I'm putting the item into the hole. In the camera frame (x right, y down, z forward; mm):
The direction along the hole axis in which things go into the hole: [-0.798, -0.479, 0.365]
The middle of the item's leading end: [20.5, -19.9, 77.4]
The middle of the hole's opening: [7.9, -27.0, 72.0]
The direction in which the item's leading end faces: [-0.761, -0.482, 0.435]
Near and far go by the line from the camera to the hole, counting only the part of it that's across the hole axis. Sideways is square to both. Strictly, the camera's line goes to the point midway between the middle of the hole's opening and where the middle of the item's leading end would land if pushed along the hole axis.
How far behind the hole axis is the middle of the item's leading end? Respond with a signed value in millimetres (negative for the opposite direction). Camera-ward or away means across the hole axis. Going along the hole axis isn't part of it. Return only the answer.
+9.7

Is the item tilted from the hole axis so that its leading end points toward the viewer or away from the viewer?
away

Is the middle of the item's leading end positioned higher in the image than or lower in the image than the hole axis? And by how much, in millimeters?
lower, 3.4 mm
